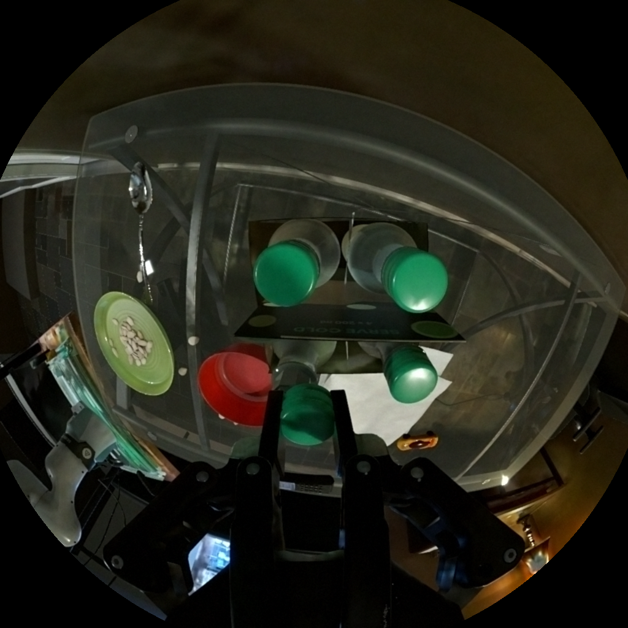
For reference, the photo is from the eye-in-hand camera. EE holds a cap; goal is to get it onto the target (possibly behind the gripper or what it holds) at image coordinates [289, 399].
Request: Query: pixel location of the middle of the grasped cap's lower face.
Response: [308, 404]
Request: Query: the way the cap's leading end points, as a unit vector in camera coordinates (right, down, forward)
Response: [-0.01, -0.30, 0.95]
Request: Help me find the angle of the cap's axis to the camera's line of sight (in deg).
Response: 40°
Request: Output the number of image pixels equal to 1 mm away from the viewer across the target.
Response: 1.4
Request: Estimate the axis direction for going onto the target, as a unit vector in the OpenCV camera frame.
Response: [0.06, -0.36, 0.93]
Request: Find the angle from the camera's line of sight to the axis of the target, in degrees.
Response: 43°
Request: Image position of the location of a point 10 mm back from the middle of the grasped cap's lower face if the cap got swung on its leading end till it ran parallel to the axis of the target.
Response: [306, 418]
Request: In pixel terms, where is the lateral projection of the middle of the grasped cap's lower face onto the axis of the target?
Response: [288, 405]
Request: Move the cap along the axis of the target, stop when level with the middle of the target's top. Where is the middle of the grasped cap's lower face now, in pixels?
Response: [309, 398]
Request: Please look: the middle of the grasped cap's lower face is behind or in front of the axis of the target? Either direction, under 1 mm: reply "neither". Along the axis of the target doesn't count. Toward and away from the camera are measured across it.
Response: in front
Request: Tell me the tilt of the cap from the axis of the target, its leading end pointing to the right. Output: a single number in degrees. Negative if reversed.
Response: -4
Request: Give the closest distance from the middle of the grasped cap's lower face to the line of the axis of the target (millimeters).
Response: 10 mm
